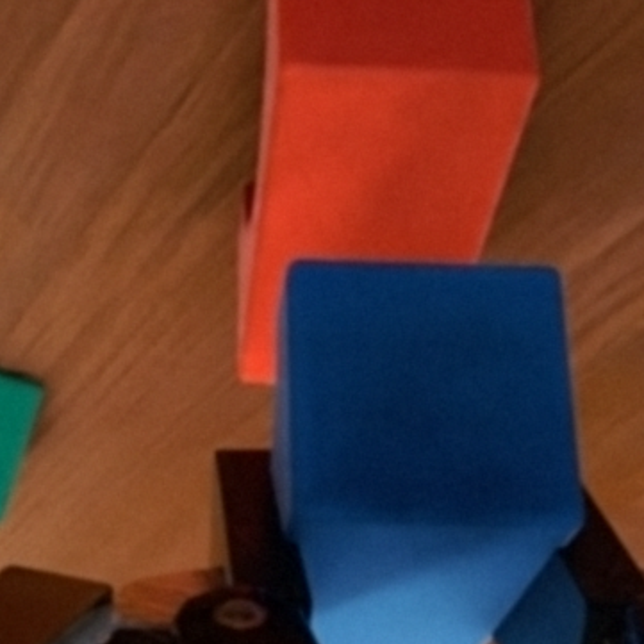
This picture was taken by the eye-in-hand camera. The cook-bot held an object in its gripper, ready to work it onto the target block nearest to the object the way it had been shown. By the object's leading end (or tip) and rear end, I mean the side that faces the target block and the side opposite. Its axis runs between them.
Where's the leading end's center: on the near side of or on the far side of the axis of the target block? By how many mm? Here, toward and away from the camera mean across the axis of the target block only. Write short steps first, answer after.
Leading end at (373, 395), target block at (368, 254)
Gap along the axis ≈ 22.4 mm
Pushed straight on, it lands at (367, 253)
Its miss has a component of 1.4 px to the near side
Scale that way ≈ 5.11 px/mm
Offset = 1.4 / 5.11 = 0.3 mm
Answer: 0.3 mm to the near side
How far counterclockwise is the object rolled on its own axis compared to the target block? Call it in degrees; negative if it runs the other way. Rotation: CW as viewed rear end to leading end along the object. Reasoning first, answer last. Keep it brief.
Across its leading end, its midline runs from (257, 392) to (489, 399)
Matched to the target block, that would run from (257, 393) to (489, 398)
So it's rolled about 1° clockwise
Answer: -1
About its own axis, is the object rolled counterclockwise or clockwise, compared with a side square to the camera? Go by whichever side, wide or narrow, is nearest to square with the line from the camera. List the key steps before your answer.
Across its leading end, its midline runs from (257, 392) to (489, 399)
Square to the camera, that would run from (257, 403) to (493, 388)
So it's rolled about 11° clockwise
Answer: clockwise
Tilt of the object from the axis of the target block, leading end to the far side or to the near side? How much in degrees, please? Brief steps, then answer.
Leading end at (373, 395)
20 mm back along its center line: (380, 546)
If it were straight, that would be at (380, 537)
The difference has a component of 10.0 px to the far side
At about 4.14 px/mm, that's 10.0 / 4.14 = 2.4 mm
Its rear end leans asin(2.4 / 20) = 7° that way, so its leading end points to the near side
Answer: 7° to the near side
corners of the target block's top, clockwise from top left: (277, 67), (545, 78), (435, 393), (236, 385)
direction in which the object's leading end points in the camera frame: [0.02, -0.94, 0.34]
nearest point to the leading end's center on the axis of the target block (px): (374, 397)
